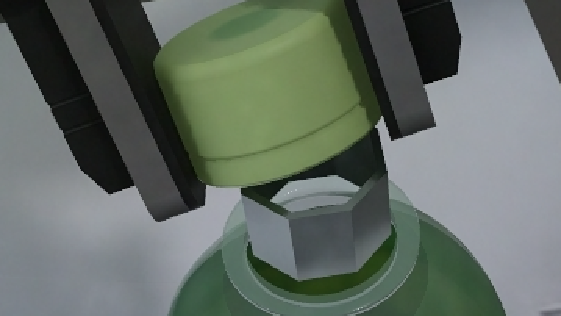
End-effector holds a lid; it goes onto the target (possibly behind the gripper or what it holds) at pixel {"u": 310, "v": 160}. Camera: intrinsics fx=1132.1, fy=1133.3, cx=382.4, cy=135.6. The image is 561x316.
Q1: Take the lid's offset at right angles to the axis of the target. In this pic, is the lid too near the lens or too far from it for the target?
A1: Too near
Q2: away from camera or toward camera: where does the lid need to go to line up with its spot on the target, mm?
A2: away from camera, 2.4 mm
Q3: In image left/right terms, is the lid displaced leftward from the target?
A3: Yes
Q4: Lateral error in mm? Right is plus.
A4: -2.6 mm
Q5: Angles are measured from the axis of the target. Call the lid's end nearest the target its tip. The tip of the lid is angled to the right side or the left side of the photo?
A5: It is angled to the right side.
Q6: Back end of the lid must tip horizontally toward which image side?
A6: Right
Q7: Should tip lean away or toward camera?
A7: away
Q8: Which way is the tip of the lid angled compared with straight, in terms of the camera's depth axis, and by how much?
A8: Toward the camera, 24°
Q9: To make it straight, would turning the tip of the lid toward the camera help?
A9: No
